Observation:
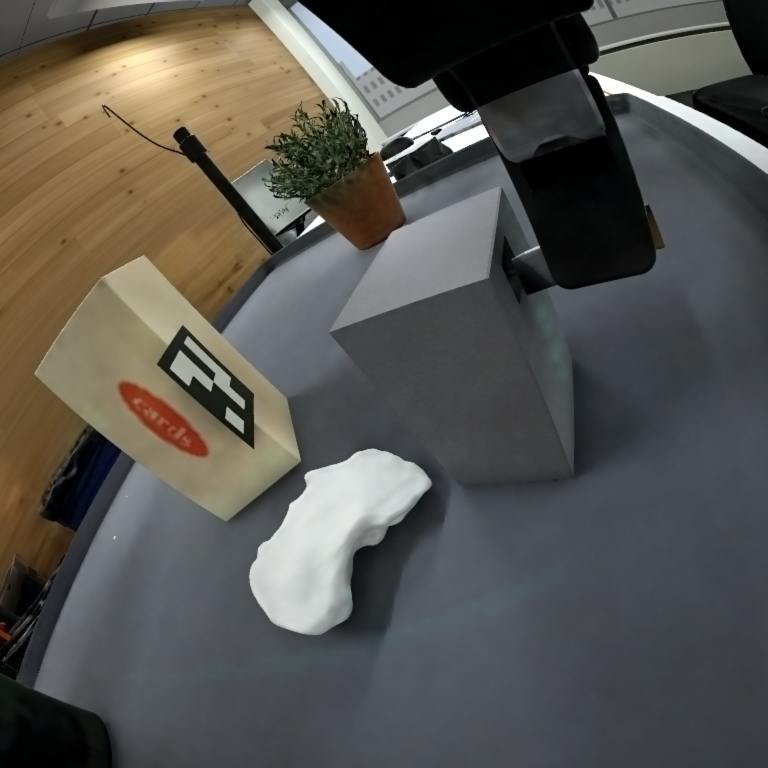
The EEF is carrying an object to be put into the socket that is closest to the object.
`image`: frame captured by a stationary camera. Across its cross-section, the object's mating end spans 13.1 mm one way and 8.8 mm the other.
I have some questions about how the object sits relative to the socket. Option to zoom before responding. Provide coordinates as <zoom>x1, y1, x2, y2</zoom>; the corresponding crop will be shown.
<zoom>440, 180, 650, 390</zoom>
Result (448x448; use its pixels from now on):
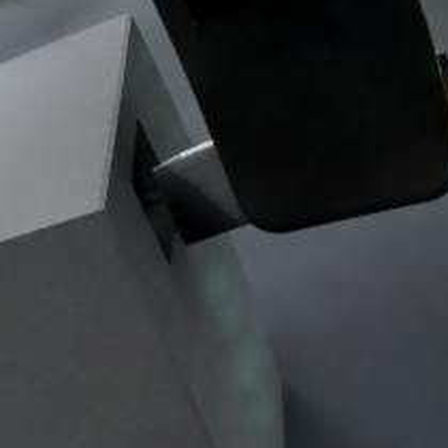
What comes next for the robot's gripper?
Tilt the object's tail end 5° toward the bottom of the picture and 5° to the far side, pivoting on its leading end. Roll it 23° counterclockwise, as seen from its tail end. Move the object 1.8 mm toward the top of the picture. Then slide it straight in.
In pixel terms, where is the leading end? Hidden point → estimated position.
(183, 197)
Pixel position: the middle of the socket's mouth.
(154, 189)
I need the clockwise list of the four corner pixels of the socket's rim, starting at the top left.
(137, 115), (173, 194), (170, 269), (130, 183)
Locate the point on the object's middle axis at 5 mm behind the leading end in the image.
(224, 181)
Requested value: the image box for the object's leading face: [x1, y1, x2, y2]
[150, 152, 210, 248]
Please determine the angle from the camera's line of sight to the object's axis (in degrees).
74°
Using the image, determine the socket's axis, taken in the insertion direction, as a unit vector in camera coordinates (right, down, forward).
[-0.79, 0.17, 0.59]
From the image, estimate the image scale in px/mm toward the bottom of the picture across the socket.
9.3
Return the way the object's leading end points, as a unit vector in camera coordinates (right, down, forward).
[-0.70, 0.22, 0.68]
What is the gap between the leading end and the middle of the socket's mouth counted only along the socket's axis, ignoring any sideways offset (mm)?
2.7 mm
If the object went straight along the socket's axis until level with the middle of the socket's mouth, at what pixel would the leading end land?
(160, 204)
